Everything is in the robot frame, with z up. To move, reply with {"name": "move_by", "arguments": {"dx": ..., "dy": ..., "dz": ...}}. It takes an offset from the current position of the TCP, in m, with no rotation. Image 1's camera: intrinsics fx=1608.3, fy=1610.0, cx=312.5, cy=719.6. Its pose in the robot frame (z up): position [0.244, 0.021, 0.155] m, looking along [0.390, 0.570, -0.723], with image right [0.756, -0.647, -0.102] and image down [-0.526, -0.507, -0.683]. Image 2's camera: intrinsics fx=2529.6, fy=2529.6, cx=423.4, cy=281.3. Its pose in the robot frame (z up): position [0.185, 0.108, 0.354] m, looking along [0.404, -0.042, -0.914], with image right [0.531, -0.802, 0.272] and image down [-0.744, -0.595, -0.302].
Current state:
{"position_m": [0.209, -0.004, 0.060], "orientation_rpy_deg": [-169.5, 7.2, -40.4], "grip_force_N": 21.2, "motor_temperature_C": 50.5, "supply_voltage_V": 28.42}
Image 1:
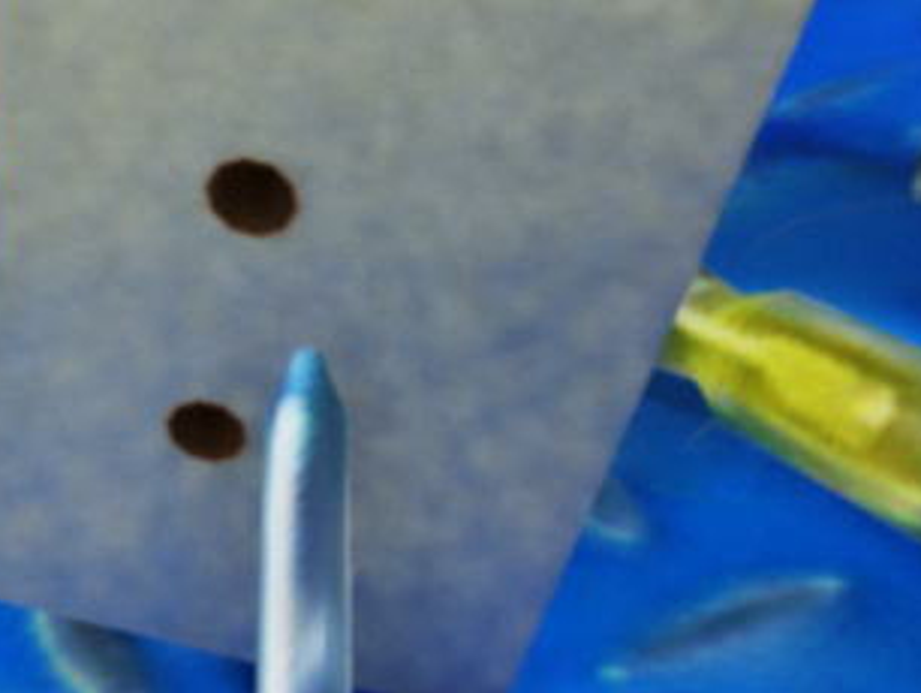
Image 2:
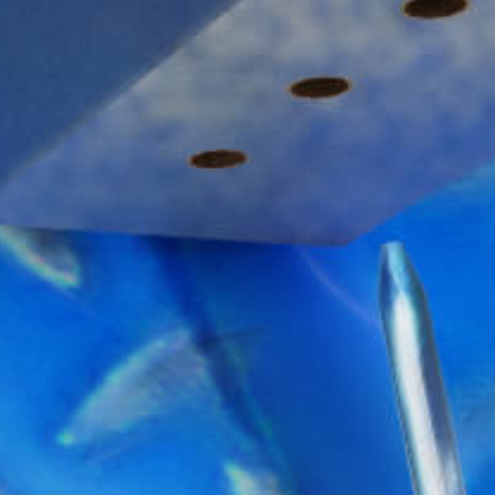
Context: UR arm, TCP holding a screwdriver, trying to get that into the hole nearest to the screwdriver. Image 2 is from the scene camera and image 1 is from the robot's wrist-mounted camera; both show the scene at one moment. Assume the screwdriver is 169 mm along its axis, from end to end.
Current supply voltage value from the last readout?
28.42 V
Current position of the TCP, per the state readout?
[0.209, -0.004, 0.060]
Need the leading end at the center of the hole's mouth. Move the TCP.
{"name": "move_by", "arguments": {"dx": 0.009, "dy": 0.017, "dz": 0.003}}
